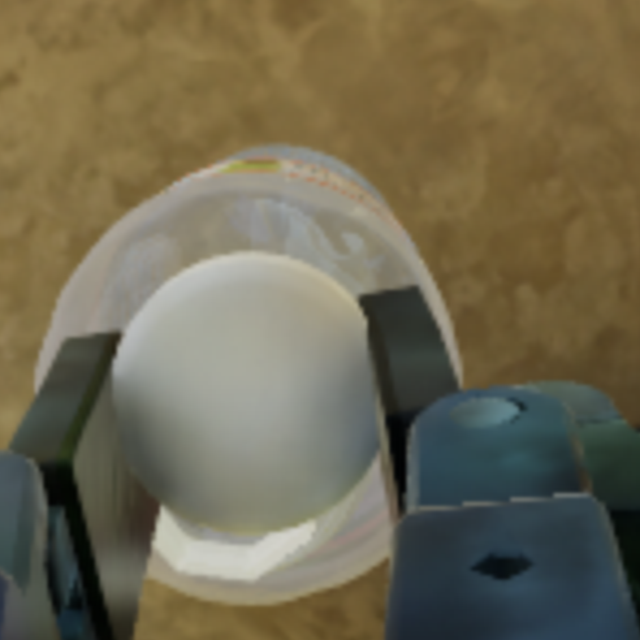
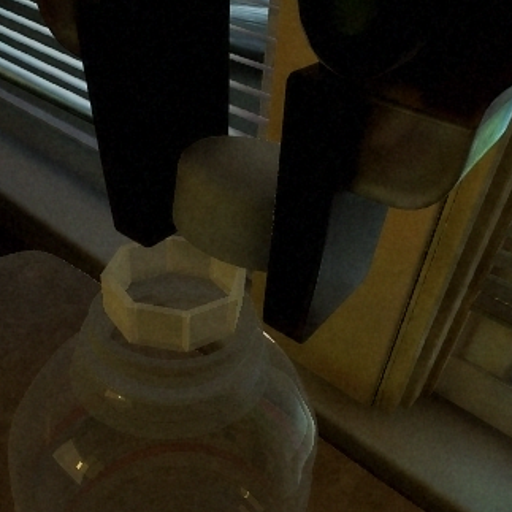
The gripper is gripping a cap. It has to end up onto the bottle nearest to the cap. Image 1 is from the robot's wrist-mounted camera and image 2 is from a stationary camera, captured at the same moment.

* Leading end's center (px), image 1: [252, 385]
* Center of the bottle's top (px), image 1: [223, 489]
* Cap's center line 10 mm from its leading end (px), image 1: [248, 402]
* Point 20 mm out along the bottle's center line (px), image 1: [206, 553]
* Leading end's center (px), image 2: [257, 227]
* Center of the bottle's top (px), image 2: [177, 271]
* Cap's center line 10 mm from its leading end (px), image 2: [269, 171]
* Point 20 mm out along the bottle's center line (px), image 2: [178, 153]
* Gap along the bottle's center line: 6 mm
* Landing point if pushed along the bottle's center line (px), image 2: [254, 257]
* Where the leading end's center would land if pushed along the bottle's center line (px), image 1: [255, 372]
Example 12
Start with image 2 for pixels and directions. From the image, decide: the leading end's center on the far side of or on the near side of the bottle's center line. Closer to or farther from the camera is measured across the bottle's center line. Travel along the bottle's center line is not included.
Far side
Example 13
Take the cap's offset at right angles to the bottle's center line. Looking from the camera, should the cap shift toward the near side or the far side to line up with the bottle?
Near side
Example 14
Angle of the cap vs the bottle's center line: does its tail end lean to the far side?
Yes
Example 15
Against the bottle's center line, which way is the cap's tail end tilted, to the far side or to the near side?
Far side
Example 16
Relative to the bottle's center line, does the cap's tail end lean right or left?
Right
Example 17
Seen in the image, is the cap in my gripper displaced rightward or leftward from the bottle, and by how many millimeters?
Rightward, 13 mm
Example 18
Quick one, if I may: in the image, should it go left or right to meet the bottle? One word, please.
left
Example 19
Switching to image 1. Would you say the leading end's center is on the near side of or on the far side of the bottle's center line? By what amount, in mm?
14 mm to the near side
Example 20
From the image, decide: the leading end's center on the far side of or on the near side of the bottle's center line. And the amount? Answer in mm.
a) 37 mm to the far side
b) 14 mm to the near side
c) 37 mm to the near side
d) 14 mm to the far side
b
